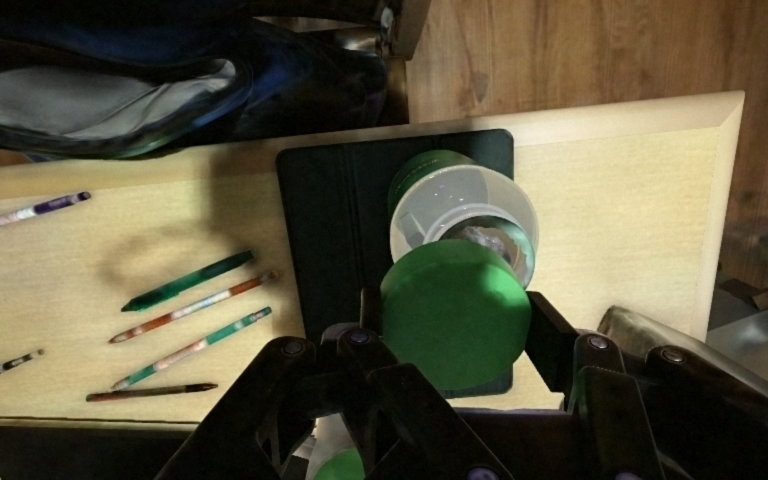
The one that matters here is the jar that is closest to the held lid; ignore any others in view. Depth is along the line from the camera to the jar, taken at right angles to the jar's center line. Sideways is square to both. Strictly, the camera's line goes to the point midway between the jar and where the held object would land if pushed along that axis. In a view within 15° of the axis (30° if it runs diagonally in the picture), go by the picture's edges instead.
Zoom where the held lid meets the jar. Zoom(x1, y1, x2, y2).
zoom(330, 90, 660, 420)
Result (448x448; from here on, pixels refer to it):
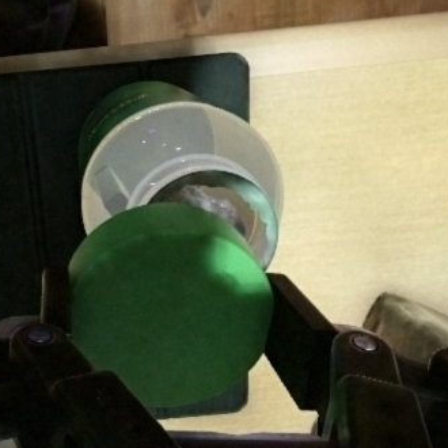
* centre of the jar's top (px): (206, 240)
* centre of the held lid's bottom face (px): (160, 291)
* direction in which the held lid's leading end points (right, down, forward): [-0.01, -0.38, 0.93]
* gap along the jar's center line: 16 mm
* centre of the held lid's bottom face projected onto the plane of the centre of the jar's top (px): (152, 269)
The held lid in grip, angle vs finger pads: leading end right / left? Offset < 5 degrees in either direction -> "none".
none
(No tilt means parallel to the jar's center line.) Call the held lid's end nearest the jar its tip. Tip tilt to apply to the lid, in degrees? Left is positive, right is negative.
+2°
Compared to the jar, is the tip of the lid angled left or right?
Right.
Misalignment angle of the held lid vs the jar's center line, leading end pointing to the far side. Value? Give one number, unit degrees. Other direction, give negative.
-4
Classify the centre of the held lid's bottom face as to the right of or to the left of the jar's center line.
left
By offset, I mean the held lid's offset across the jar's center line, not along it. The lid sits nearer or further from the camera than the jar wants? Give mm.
Further, 1 mm.
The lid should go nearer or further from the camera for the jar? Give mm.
Nearer, 1 mm.
